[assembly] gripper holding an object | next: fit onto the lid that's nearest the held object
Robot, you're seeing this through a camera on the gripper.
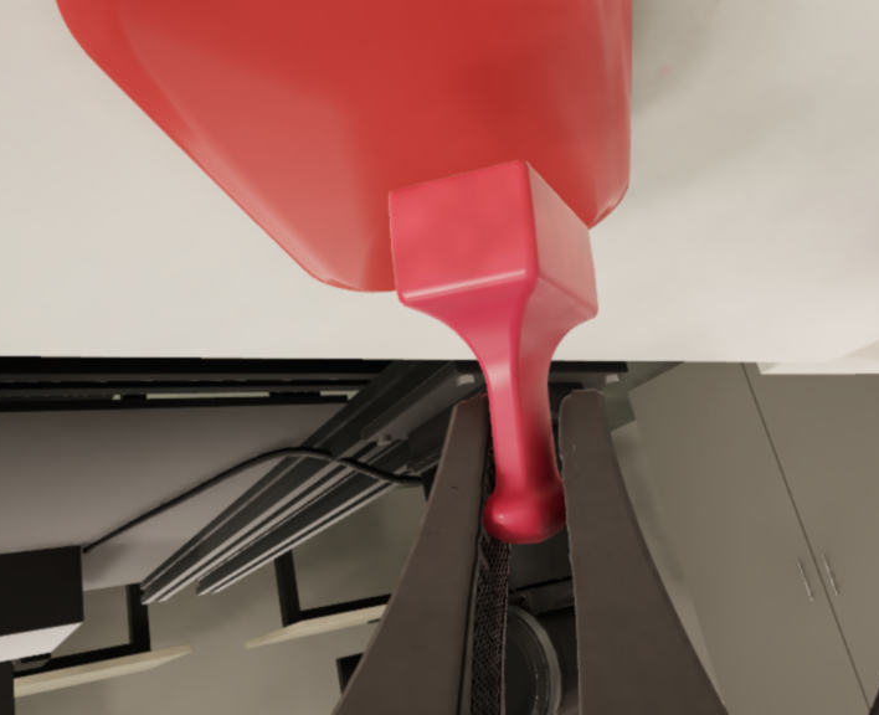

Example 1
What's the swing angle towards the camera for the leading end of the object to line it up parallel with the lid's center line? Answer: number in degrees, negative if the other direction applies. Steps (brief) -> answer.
If it were straight, the object would be seen about 61° from end-on
It's seen about 73° from end-on
Its rear end leans 73 - 61 = 12° away from the camera, so its leading end points towards the camera
Answer: -12
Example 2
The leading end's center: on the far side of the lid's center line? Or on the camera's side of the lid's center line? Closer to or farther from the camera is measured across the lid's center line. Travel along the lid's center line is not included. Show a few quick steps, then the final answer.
Leading end at (499, 211), lid at (428, 148)
Gap along the axis ≈ 24.0 mm
Pushed straight on, it lands at (467, 94)
Its miss has a component of 41.8 px towards the camera
Scale that way ≈ 3.4 px/mm
Offset = 41.8 / 3.4 = 12.3 mm
Answer: camera's side
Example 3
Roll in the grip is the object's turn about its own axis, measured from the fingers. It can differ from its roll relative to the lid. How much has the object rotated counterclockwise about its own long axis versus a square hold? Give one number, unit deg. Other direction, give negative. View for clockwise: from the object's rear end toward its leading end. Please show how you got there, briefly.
Across its leading end, its midline runs from (440, 223) to (562, 197)
Square in the fingers, that would run from (437, 220) to (564, 200)
So it's rolled about 10° counterclockwise
Answer: 10
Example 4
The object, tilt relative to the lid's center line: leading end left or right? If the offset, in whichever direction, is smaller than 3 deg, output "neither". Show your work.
Leading end at (499, 211)
50 mm back along its center line: (533, 518)
If it were straight, that would be at (581, 509)
The difference has a component of 47.7 px left
At about 6.69 px/mm, that's 47.7 / 6.69 = 7.1 mm
Its rear end leans asin(7.1 / 50) = 8° that way, so its leading end points right
Answer: right
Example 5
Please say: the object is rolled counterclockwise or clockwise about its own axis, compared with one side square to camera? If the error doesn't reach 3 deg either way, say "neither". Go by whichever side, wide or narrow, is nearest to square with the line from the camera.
counterclockwise
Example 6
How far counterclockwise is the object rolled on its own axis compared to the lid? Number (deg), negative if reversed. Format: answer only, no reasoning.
12
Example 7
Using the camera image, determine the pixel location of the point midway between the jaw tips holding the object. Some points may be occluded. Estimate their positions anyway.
(534, 436)
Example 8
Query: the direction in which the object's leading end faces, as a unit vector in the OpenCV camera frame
[-0.10, -0.99, 0.12]
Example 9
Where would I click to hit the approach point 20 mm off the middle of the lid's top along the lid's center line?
(451, 238)
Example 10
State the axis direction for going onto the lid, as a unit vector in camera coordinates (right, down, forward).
[-0.22, -0.92, 0.33]
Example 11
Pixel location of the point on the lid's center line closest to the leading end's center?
(455, 258)
